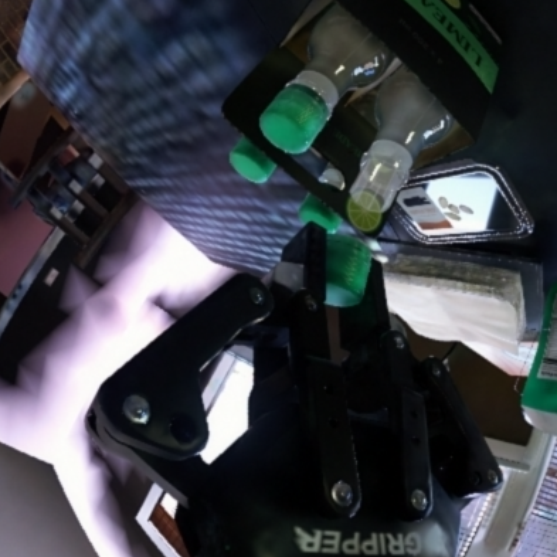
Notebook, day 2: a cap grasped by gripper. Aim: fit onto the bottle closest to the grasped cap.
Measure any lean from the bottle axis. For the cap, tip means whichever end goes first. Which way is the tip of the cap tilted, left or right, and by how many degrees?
Left, 11 degrees
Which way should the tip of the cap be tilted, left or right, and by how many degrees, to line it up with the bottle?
Right, 11 degrees
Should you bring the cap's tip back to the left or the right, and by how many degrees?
The right, 11°
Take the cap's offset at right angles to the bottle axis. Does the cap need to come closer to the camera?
No.
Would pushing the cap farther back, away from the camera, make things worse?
No
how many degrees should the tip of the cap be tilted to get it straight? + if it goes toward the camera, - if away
+7°
